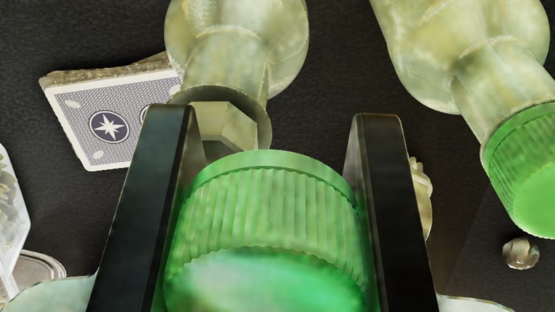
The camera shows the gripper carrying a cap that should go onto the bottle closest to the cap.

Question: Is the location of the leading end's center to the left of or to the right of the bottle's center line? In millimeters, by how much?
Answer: right, 12.0 mm
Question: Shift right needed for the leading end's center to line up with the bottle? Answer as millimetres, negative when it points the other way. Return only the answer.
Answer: -12.0
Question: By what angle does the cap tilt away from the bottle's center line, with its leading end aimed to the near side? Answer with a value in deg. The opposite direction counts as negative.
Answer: 2
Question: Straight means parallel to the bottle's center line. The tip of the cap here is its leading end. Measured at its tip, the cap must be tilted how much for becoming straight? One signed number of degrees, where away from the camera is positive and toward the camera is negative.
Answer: +2°
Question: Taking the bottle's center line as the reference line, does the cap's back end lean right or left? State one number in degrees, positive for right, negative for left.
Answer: 0
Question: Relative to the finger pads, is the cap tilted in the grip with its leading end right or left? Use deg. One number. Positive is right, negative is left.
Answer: 0
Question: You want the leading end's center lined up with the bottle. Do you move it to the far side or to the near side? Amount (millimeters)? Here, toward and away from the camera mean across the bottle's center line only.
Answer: far side, 13.9 mm
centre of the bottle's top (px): [206, 173]
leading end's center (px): [270, 214]
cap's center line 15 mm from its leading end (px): [264, 307]
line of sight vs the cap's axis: 49 degrees
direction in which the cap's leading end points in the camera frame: [0.05, -0.60, 0.80]
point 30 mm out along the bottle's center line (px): [176, 304]
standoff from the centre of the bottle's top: 22.5 mm
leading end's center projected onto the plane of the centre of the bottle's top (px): [274, 127]
